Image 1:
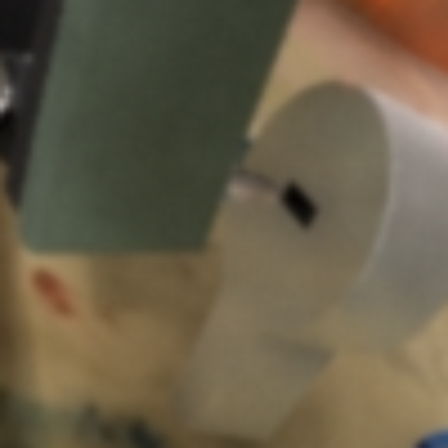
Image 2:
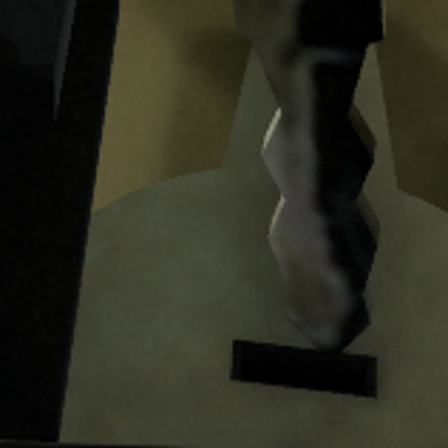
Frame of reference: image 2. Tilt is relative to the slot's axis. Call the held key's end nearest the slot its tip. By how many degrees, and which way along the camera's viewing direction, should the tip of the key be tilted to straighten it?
3° toward the camera
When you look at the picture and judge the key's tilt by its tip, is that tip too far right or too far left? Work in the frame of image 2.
The tip is too far right.
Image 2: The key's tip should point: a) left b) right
a
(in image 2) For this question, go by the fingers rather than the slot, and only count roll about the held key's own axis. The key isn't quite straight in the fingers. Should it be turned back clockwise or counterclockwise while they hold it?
It should be turned back counterclockwise, 6 degrees.
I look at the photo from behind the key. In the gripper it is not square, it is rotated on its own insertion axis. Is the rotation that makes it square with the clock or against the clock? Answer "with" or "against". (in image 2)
against
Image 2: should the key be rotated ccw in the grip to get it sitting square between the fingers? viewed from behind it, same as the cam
yes
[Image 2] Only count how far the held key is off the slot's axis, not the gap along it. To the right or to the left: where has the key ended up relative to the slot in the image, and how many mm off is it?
To the right, 2 mm
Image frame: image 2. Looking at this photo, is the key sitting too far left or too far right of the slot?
It's sitting too far right.
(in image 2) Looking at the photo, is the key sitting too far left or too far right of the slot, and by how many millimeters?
Too far right, 2 mm
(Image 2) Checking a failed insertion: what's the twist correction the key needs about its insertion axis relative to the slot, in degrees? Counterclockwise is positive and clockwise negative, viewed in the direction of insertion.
5°
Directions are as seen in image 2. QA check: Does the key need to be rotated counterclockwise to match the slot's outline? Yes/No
Yes
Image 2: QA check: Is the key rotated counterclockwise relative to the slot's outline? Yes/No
No
